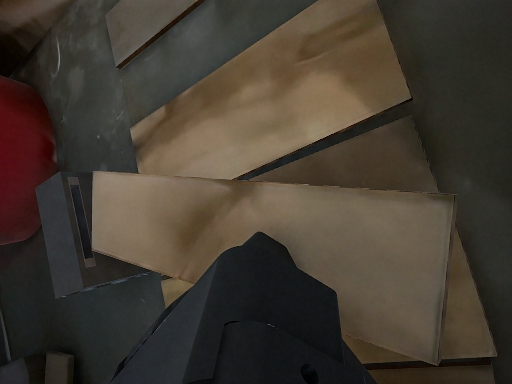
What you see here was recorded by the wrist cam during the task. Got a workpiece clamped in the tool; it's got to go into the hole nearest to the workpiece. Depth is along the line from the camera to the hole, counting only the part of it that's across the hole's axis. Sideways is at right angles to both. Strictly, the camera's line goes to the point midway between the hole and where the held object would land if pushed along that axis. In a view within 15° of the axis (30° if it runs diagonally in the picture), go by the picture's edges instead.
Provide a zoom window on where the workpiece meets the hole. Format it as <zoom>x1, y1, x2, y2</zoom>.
<zoom>40, 10, 320, 290</zoom>
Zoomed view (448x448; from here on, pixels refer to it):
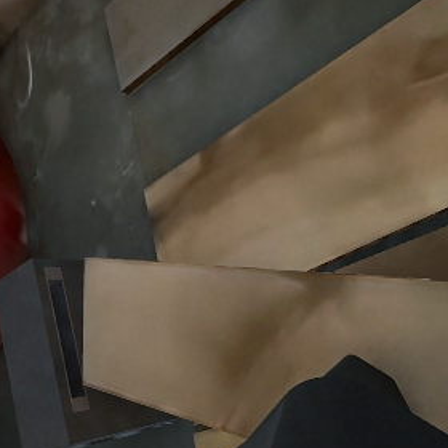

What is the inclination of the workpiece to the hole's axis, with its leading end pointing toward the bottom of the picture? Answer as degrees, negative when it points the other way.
-19

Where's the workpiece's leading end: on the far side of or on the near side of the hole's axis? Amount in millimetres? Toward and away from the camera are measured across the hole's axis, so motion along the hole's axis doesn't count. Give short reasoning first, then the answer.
Leading end at x=88, y=320, hole at x=66, y=337
Gap along the axis ≈ 25.9 mm
Pushed straight in, it lands at x=56, y=337
Its miss has a component of 9.2 px to the near side
Scale that way ≈ 2.02 px/mm
Offset = 9.2 / 2.02 = 4.6 mm
So: 4.6 mm to the near side

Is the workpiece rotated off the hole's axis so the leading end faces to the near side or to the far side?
far side

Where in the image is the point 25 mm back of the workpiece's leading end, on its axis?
x=119, y=326

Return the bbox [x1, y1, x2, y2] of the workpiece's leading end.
[81, 256, 95, 384]

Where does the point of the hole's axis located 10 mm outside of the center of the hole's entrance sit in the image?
x=78, y=331

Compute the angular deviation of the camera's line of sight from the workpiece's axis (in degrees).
28

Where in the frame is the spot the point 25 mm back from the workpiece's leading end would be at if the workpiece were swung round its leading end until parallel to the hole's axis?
x=123, y=302

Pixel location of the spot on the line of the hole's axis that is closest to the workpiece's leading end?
x=99, y=320
